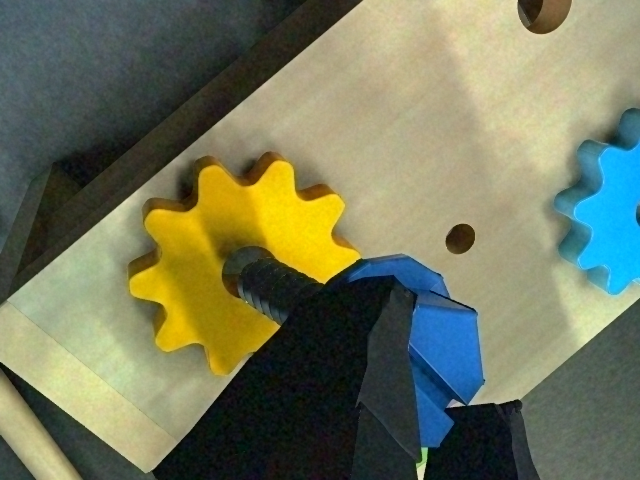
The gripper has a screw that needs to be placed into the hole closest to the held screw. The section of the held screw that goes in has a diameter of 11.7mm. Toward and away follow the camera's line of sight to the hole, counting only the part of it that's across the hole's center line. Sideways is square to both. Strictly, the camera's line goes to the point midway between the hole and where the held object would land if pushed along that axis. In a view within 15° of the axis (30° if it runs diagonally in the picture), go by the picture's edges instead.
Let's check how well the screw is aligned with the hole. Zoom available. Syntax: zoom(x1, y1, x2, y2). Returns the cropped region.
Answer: zoom(210, 230, 330, 350)
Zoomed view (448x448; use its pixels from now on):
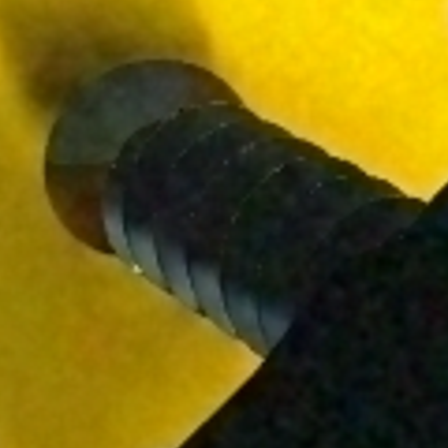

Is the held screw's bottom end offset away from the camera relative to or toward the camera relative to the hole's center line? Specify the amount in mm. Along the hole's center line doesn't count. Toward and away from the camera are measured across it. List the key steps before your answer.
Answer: Leading end at [179, 194], hole at [151, 161]
Gap along the axis ≈ 5.1 mm
Pushed straight in, it lands at [161, 161]
Its miss has a component of 4.7 px away from the camera
Scale that way ≈ 14.5 px/mm
Offset = 4.7 / 14.5 = 0.3 mm
=> away, 0.3 mm
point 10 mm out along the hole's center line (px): [187, 226]
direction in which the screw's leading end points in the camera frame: [-0.53, -0.22, 0.82]
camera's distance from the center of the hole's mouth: 15.7 cm
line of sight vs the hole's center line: 26°
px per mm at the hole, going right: 16.2
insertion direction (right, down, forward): [-0.30, -0.34, 0.89]
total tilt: 16°
